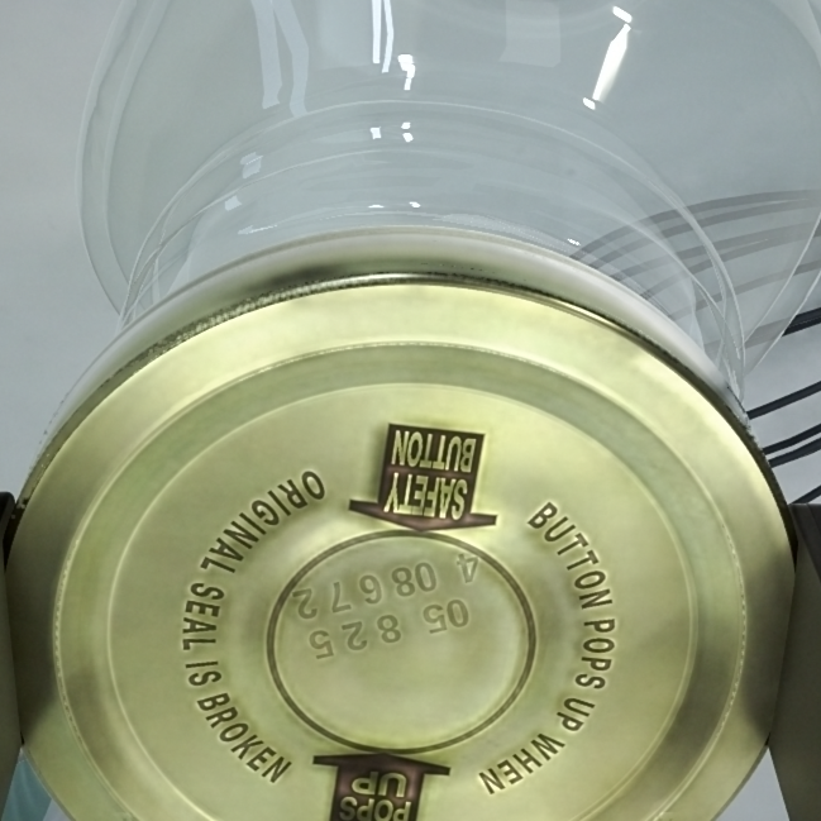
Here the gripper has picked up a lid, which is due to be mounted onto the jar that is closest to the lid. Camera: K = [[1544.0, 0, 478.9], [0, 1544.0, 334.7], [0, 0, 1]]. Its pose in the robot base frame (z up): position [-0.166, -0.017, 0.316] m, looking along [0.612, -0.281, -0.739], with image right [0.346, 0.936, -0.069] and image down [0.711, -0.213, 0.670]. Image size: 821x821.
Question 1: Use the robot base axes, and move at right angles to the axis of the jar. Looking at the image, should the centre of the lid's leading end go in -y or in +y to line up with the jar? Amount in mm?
0.3 mm +y
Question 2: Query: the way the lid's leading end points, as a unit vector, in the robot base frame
[0.25, -0.23, -0.94]
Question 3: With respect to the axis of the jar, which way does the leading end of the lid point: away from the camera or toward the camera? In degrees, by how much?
19.1° away
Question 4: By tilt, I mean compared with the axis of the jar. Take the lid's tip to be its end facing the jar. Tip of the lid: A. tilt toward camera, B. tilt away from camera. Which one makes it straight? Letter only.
A
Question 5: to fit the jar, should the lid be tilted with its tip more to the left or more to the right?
right
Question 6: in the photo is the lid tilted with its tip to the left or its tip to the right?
left
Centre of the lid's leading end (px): (403,579)
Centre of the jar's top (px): (419,459)
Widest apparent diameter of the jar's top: 645 px
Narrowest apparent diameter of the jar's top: 442 px
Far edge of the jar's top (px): (394,649)
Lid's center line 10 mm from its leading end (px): (405,647)
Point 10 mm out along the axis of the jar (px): (408,542)
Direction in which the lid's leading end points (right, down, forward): [-0.06, -0.40, 0.91]
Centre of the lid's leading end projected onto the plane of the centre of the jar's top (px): (418,463)
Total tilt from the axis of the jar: 19.8°
